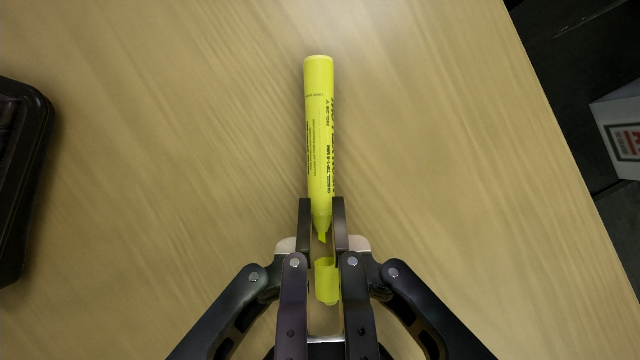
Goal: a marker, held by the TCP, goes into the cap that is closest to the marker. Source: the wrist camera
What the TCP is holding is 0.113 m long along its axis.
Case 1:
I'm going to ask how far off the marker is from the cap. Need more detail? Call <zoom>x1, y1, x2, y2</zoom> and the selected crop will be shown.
<zoom>260, 180, 360, 280</zoom>
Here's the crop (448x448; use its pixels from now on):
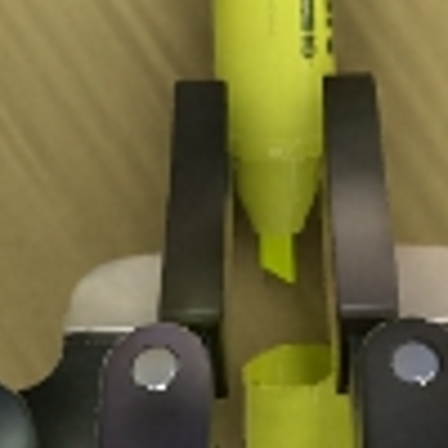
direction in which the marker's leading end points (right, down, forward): [0.02, 0.99, 0.12]
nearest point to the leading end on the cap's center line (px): [283, 285]
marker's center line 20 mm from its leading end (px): [282, 145]
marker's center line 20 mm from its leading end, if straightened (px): [268, 146]
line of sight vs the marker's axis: 69°
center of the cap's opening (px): [294, 365]
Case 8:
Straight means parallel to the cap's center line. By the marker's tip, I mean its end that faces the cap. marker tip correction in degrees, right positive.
6
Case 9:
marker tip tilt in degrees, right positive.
-6
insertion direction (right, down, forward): [0.12, 0.99, 0.12]
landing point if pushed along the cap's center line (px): [295, 360]
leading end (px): [285, 280]
